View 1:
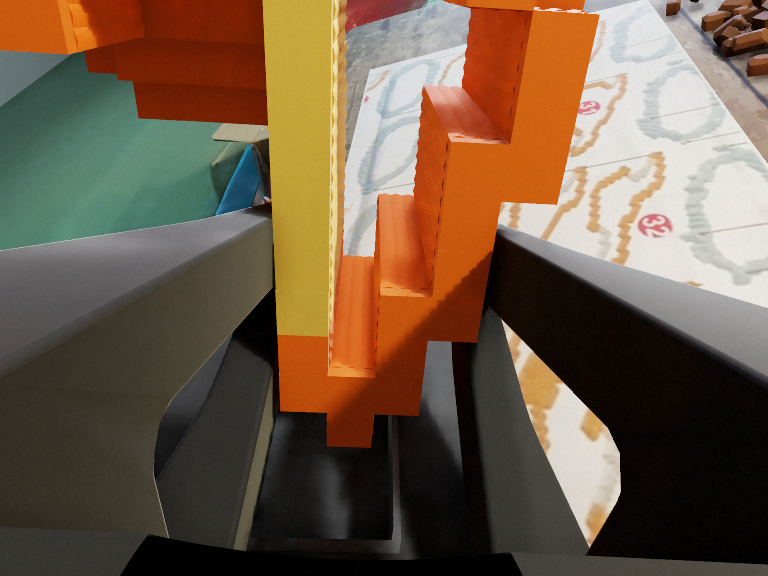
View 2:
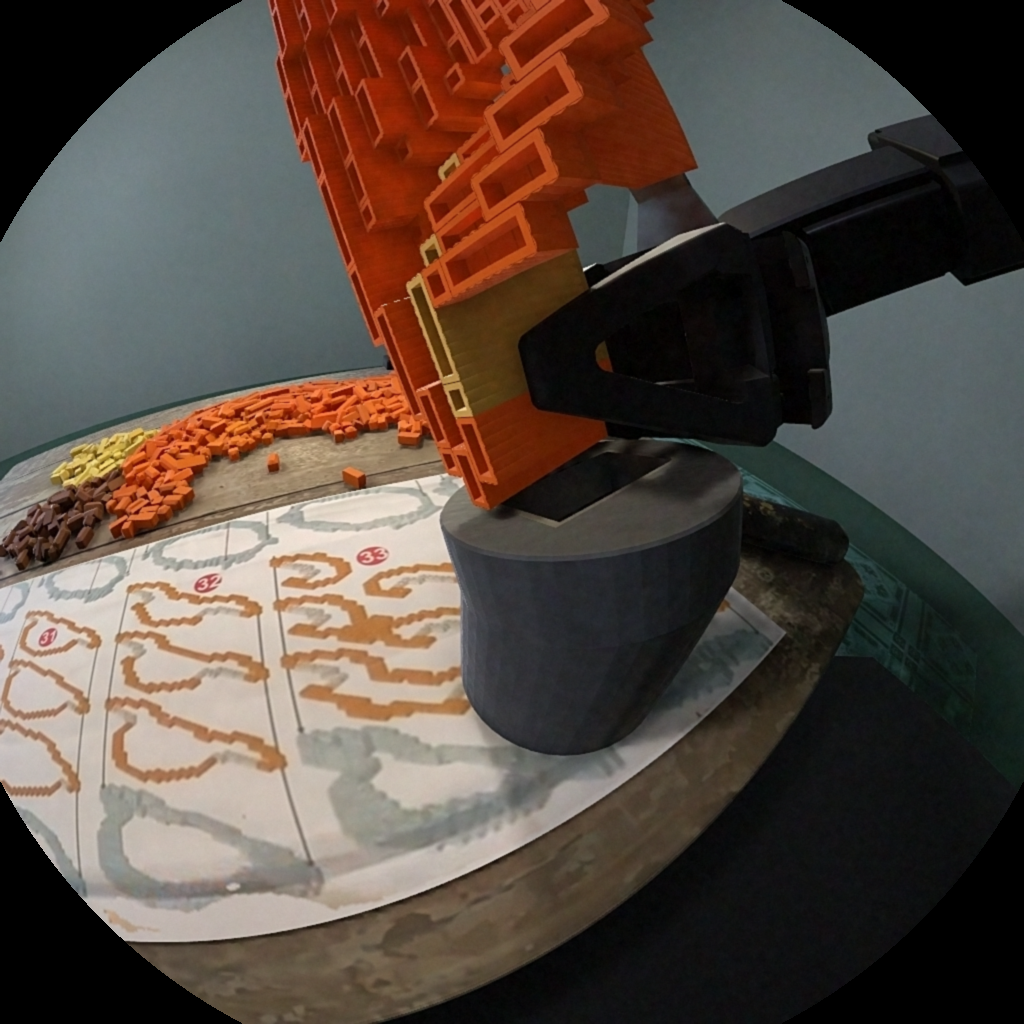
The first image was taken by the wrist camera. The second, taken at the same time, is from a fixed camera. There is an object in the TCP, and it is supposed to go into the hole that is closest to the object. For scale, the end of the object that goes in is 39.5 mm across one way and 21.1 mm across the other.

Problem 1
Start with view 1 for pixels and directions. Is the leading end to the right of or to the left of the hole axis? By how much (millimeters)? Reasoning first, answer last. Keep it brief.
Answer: Leading end at x=353, y=369, hole at x=326, y=425
Gap along the axis ≈ 5.4 mm
Pushed straight in, it lands at x=352, y=389
Its miss has a component of 26.5 px to the right
Scale that way ≈ 5.39 px/mm
Offset = 26.5 / 5.39 = 4.9 mm
So: Right, 4.9 mm
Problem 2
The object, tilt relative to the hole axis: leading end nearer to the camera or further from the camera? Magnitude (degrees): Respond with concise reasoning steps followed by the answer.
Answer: If it were straight, the object would be seen about 45° from end-on
It's seen about 52° from end-on
Its back end leans 52 - 45 = 7° further from the camera, so its leading end points nearer to the camera
So: Nearer, 7°
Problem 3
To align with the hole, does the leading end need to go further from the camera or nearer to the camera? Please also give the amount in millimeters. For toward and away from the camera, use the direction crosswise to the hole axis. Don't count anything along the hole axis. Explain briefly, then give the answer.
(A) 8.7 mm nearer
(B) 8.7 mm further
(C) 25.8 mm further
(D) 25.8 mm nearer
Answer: View 1: leading end at x=353, y=369, hole at x=326, y=425
View 2: leading end at x=546, y=468, hole at x=588, y=479
Let g be the gap along the axis, d the offset away from view 1's camera, and s the offset to the right in view 1
s ≈ 4.9 mm
In view 1 it looks 9.9 mm out along the axis: 0.63 g + 0.77 d - 0.03 s = 9.9
In view 2 it looks 4.1 mm out along the axis: 0.95 g - 0.24 d + 0.22 s = 4.1
Solving: g = 5.4 mm, d = 8.7 mm
So: A
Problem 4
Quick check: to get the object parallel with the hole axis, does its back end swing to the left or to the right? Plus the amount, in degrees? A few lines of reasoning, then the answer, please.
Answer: Leading end at x=353, y=369
50 mm back along its center line: x=364, y=89
If it were straight, that would be at x=357, y=100
The difference has a component of 8.4 px to the right
At about 7.27 px/mm, that's 8.4 / 7.27 = 1.2 mm
Its back end leans asin(1.2 / 50) = 1° that way, so its leading end points to the left
So: Left, 1°
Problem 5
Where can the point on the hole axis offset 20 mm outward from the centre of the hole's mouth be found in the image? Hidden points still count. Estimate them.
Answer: x=324, y=343
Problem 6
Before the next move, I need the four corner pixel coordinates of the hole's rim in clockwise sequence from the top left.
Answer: x=278, y=344, x=390, y=348, x=393, y=540, x=235, y=536
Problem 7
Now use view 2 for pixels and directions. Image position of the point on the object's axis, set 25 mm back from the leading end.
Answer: x=514, y=367
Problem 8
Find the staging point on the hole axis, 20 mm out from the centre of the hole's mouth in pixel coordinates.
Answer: x=575, y=399
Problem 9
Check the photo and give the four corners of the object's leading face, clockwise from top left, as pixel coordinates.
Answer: x=473, y=505, x=588, y=435, x=608, y=437, x=491, y=511
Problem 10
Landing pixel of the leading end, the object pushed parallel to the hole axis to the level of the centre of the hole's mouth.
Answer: x=550, y=489
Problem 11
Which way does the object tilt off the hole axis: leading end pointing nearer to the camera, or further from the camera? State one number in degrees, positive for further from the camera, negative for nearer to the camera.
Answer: 4
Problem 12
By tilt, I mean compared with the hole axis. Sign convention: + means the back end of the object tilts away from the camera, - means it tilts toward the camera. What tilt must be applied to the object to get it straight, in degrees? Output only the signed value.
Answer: +4
